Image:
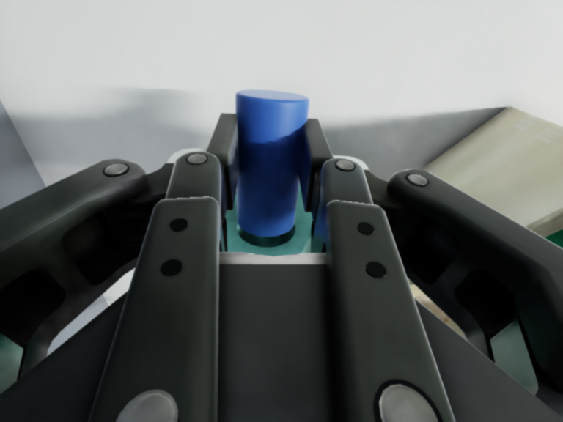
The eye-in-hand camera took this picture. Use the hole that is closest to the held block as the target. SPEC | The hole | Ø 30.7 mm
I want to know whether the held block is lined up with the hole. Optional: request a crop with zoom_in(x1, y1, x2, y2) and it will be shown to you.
zoom_in(130, 70, 360, 300)
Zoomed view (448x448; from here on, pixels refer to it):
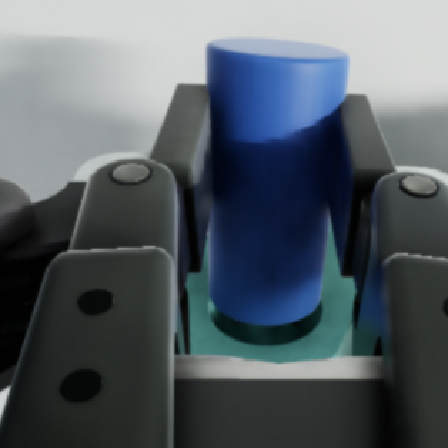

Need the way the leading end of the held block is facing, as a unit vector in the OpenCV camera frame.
[-0.08, 0.85, 0.51]

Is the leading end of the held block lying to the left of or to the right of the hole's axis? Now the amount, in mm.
Left, 0.4 mm

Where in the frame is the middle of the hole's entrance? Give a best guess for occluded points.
(265, 305)

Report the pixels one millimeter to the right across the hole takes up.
3.7

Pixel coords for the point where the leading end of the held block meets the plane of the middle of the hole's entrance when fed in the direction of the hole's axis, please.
(264, 305)

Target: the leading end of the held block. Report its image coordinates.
(265, 293)

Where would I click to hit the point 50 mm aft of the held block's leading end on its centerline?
(276, 98)

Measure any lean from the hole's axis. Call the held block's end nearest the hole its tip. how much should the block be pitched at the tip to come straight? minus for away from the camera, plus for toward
-5°

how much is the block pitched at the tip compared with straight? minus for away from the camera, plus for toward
+5°

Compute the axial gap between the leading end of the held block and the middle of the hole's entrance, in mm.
3.9 mm

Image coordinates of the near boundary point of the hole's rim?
(264, 345)
